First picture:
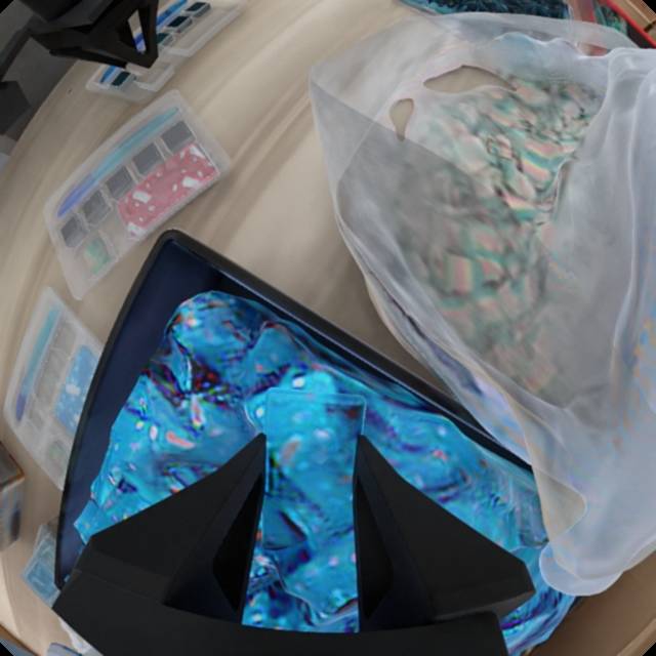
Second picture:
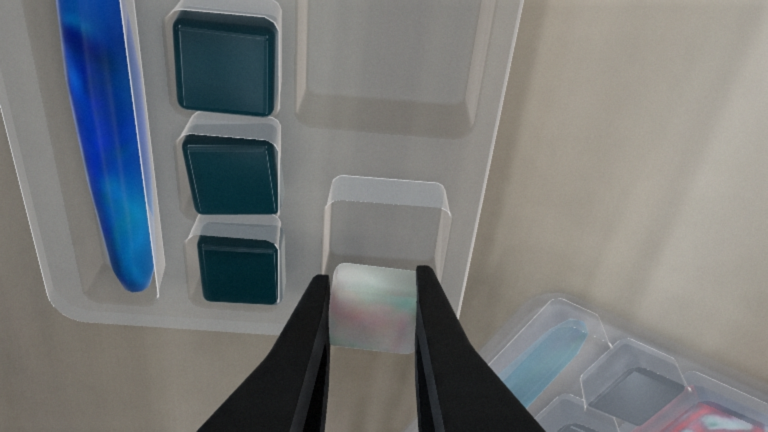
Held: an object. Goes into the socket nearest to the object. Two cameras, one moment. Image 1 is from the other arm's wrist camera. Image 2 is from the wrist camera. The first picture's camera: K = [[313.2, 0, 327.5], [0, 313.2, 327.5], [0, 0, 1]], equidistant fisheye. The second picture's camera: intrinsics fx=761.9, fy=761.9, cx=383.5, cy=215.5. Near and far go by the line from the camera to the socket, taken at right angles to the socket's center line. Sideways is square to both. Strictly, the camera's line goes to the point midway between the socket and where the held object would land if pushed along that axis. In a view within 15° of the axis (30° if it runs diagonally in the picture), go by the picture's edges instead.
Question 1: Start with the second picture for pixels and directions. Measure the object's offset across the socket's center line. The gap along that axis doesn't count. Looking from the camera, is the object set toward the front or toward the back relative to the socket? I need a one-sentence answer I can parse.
It is set toward the back.
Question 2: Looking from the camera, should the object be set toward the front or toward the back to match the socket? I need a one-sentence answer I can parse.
It should be set toward the front.
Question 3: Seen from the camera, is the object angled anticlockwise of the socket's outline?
No
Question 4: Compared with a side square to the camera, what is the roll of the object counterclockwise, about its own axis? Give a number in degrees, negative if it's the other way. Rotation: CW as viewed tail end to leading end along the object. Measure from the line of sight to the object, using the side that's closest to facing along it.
-7.6
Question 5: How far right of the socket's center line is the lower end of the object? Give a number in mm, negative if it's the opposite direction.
-2
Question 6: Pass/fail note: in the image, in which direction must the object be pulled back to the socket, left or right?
Right
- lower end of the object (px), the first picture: (143, 67)
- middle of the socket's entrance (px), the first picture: (151, 71)
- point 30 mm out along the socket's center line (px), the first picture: (137, 50)
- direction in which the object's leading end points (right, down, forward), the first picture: [-0.03, -0.03, 1.00]
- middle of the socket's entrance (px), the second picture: (384, 251)
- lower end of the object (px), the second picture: (376, 293)
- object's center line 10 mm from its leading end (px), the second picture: (376, 325)
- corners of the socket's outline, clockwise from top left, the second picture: (325, 199), (454, 210), (438, 297), (320, 288)
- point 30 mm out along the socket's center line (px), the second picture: (382, 345)
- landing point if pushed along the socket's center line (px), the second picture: (377, 262)
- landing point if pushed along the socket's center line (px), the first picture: (148, 74)
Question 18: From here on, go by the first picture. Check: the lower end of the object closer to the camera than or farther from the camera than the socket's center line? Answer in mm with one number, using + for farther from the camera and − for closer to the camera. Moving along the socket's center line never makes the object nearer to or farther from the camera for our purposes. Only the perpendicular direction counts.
0
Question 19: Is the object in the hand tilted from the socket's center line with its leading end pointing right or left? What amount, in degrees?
0.0°
